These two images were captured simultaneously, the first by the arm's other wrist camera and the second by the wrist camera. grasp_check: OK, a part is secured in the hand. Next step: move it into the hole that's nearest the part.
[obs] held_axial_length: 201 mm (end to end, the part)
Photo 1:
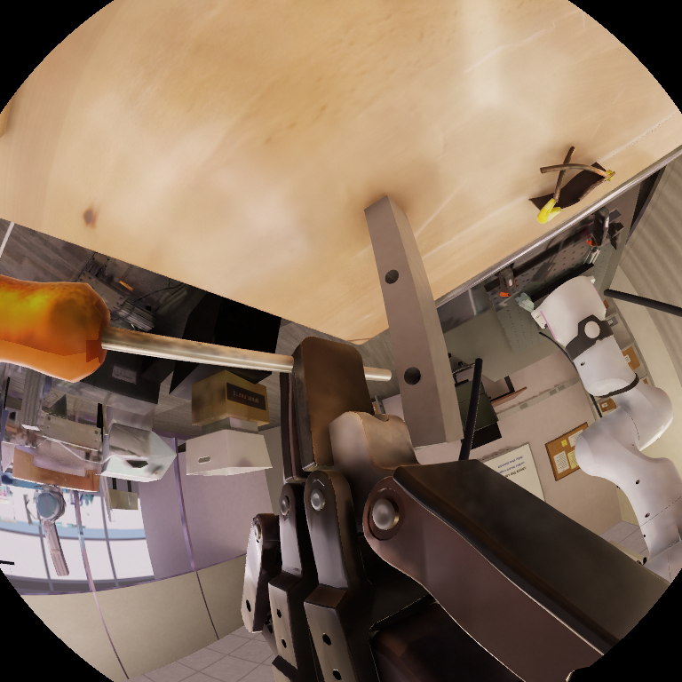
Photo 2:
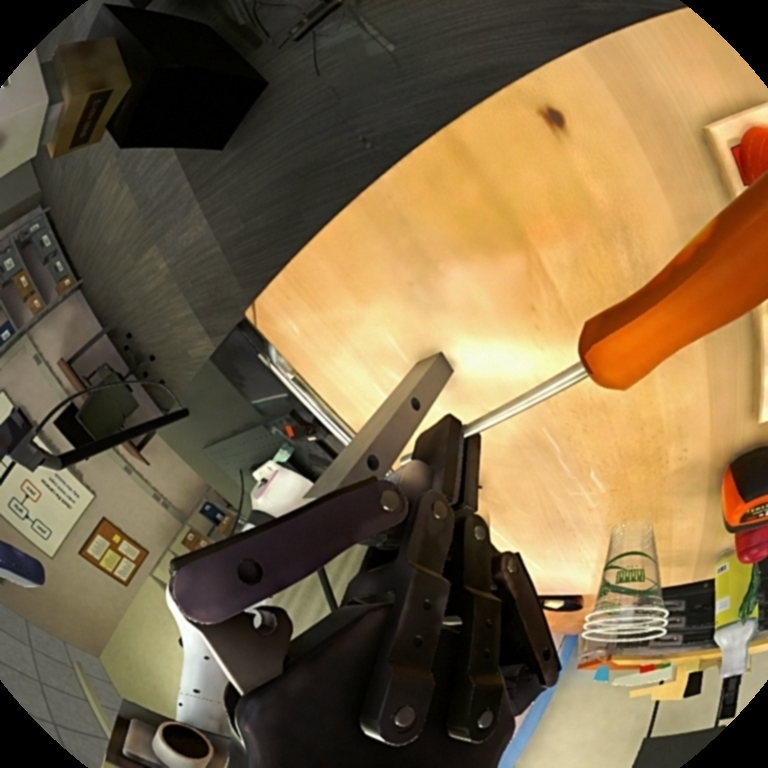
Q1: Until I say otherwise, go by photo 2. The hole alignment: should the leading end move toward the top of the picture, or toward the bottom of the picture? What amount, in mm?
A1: Up, 2 mm
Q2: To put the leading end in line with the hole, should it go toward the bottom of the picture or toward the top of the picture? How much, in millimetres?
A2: Up, 2 mm
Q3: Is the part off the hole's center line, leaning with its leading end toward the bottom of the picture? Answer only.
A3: Yes
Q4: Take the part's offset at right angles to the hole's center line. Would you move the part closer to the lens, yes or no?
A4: No
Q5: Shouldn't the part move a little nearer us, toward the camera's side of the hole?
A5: No
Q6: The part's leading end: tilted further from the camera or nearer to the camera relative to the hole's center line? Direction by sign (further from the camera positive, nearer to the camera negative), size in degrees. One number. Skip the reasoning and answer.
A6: 7
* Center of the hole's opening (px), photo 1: (412, 375)
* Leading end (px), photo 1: (388, 375)
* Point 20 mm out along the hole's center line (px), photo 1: (388, 370)
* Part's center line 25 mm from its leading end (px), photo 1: (332, 370)
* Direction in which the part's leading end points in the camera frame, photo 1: [0.81, 0.15, 0.57]
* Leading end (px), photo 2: (403, 461)
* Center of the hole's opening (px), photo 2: (373, 462)
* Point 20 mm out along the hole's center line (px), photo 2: (401, 457)
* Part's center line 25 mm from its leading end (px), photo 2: (439, 443)
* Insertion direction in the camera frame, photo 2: [-0.68, 0.29, 0.67]
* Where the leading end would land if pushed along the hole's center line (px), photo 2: (371, 467)
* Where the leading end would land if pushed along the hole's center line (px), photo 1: (414, 381)
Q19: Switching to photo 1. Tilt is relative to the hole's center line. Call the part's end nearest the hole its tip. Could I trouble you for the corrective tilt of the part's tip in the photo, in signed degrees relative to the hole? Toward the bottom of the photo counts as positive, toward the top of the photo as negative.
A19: +5°
